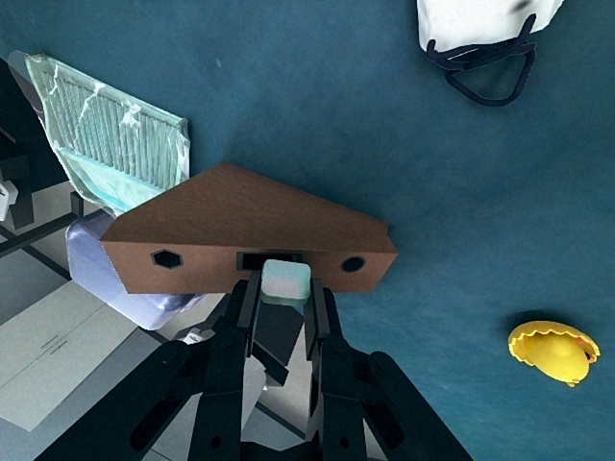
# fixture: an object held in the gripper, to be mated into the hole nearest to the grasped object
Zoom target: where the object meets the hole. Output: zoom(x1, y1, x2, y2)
zoom(230, 200, 400, 370)
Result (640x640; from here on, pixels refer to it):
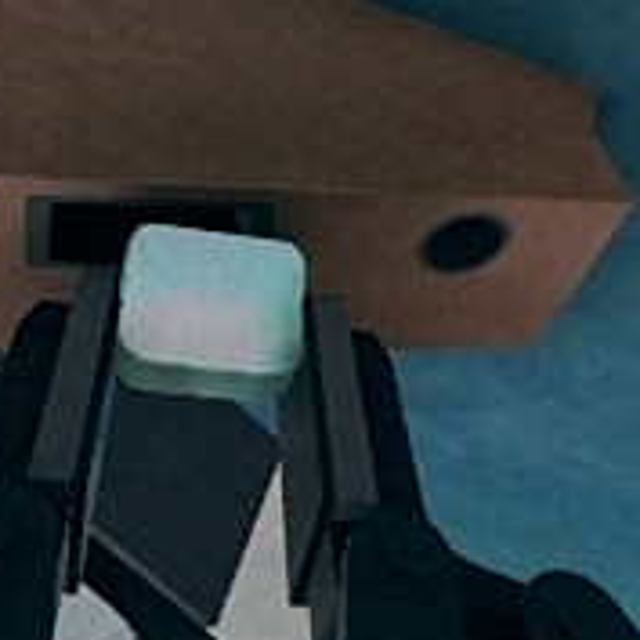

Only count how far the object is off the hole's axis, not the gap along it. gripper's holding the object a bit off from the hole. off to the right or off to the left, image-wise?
to the right

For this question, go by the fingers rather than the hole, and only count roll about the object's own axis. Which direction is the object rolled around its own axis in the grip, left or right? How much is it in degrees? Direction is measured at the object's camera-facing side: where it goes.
right, 2 degrees

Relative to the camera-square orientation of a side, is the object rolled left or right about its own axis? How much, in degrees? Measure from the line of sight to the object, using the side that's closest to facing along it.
right, 6 degrees

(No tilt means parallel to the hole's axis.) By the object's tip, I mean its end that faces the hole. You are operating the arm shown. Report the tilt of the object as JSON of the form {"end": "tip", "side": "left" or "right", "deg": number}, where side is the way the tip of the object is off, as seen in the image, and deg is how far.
{"end": "tip", "side": "right", "deg": 8}

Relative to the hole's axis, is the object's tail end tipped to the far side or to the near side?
far side

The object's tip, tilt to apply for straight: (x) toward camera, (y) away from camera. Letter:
y

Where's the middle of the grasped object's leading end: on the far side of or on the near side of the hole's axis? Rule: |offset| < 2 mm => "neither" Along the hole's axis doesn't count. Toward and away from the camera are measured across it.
neither
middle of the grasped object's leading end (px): [215, 250]
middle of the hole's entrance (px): [150, 235]
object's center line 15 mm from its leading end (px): [207, 337]
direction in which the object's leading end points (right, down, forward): [0.01, -0.73, 0.68]
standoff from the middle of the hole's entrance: 4 mm
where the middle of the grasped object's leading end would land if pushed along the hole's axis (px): [213, 232]
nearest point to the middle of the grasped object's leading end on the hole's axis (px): [151, 253]
